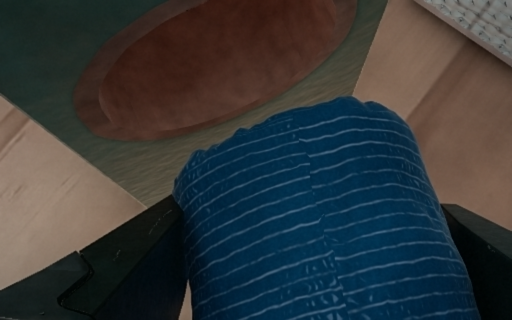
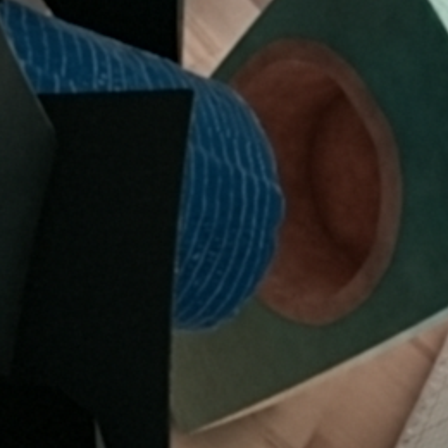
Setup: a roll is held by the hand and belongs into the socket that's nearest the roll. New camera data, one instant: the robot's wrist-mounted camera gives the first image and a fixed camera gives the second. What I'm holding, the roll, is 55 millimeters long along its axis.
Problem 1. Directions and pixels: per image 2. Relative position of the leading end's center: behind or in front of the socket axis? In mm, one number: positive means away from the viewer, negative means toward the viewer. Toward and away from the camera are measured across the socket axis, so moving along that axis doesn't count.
-2.1
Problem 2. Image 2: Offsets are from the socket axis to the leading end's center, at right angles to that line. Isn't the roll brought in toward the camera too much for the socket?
Yes
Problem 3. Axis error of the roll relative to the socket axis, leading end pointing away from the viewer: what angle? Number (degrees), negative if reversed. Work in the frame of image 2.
4
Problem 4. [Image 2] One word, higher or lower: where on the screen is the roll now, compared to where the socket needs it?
lower
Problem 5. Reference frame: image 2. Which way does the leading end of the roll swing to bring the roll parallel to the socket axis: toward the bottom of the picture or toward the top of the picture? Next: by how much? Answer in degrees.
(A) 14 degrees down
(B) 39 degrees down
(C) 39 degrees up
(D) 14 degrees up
D
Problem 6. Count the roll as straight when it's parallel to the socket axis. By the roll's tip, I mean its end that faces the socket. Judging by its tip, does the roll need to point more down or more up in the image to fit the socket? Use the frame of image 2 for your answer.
up
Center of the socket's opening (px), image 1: (222, 68)
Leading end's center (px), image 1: (288, 156)
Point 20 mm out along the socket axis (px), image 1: (258, 148)
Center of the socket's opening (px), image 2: (287, 181)
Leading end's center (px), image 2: (205, 211)
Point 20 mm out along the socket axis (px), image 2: (214, 187)
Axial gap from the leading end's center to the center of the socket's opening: 24.1 mm
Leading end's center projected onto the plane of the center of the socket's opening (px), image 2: (296, 201)
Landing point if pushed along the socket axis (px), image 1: (243, 59)
